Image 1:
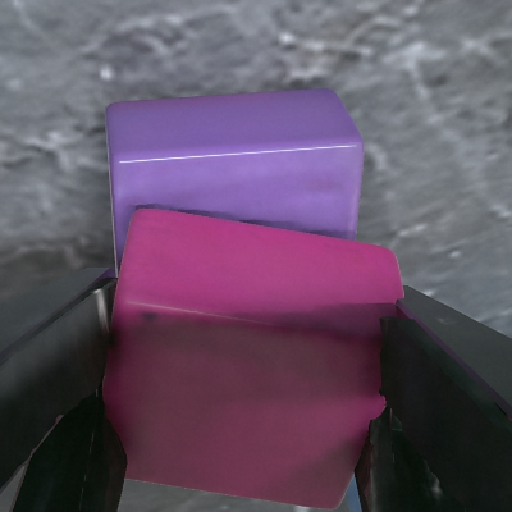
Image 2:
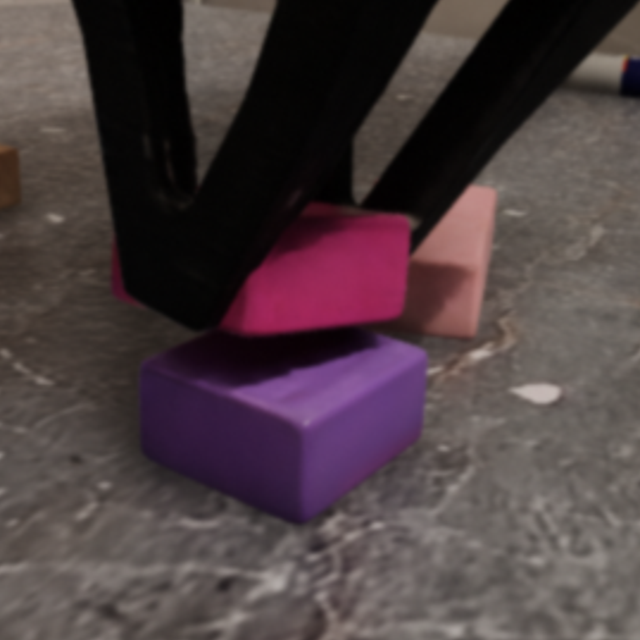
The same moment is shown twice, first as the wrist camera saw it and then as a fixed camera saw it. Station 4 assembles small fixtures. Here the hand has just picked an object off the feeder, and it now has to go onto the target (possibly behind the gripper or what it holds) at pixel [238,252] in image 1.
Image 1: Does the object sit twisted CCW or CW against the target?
It sits twisted 9.3° CW.

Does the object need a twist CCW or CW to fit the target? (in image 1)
It needs a 9.3° twist CCW.

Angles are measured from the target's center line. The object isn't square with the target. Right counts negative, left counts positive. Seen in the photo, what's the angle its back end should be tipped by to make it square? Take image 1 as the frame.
-12.0°

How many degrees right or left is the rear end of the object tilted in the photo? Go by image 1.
12.0° left.

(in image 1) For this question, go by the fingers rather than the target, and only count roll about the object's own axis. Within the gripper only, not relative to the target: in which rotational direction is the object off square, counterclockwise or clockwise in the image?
Clockwise

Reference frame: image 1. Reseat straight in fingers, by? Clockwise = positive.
-10.6°

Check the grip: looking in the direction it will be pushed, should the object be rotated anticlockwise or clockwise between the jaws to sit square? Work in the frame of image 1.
It should be rotated anticlockwise between the jaws.

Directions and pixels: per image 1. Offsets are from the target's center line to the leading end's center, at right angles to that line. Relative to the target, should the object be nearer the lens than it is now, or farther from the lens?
Nearer

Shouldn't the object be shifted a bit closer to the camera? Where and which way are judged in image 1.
Yes

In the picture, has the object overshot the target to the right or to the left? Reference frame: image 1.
It has overshot to the left.

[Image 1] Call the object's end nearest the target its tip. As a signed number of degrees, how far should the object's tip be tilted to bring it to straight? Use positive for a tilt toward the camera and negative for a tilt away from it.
-2.7°

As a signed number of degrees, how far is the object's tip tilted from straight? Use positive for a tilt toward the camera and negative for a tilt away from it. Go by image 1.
+2.7°

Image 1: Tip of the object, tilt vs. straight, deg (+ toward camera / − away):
2.7°
